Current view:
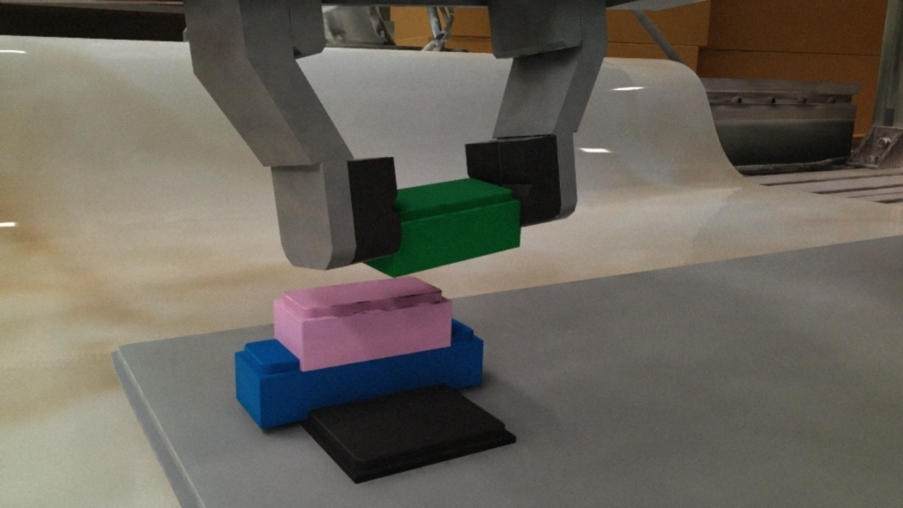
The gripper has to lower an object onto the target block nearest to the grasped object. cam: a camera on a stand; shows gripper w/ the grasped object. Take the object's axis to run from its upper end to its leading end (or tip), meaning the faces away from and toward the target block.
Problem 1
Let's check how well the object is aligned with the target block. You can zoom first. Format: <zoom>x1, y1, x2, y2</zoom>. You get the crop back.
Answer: <zoom>270, 30, 710, 470</zoom>
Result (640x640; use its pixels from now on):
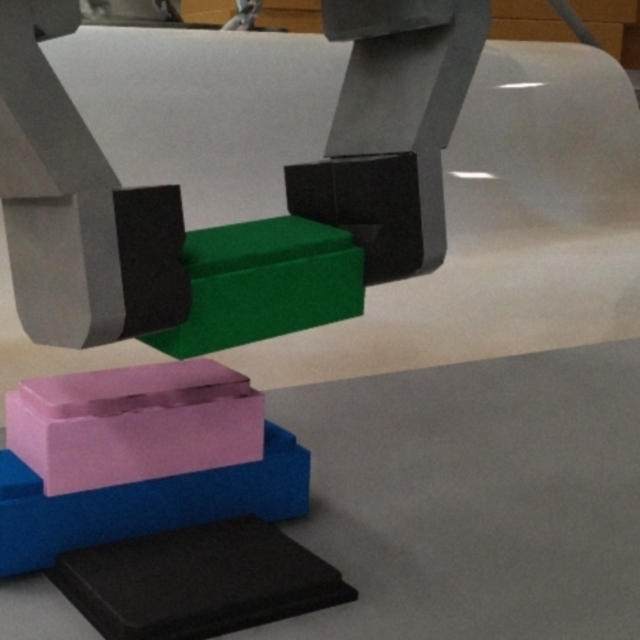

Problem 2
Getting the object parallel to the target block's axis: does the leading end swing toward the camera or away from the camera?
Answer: Toward

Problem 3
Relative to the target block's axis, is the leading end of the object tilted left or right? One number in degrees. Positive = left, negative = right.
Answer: 0

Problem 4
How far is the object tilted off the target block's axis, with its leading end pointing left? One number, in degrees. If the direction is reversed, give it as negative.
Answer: 0

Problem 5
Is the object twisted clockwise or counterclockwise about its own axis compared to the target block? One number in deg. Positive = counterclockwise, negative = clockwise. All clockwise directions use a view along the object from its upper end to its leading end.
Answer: +10

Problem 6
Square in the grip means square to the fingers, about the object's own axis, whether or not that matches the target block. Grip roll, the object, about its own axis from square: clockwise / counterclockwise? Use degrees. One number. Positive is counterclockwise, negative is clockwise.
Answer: +1

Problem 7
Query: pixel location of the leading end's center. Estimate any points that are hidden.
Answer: (239, 320)

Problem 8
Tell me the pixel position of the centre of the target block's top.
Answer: (136, 379)

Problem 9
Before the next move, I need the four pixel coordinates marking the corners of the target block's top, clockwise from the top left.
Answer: (13, 379), (208, 356), (255, 379), (50, 406)

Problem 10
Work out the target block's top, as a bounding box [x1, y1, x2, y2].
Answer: [13, 356, 255, 406]

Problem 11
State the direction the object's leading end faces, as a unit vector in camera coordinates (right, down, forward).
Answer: [-0.04, 0.95, 0.32]

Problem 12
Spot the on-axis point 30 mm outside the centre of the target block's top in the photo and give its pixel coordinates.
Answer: (136, 159)

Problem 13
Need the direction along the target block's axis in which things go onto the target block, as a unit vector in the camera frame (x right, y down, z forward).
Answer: [-0.02, 0.97, 0.22]

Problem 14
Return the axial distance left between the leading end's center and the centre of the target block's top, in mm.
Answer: 8.6 mm

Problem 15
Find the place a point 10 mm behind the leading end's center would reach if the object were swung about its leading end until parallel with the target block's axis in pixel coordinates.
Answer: (241, 247)

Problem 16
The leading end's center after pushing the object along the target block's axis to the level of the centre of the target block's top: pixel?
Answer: (238, 381)

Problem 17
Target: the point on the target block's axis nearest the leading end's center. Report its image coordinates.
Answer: (136, 318)
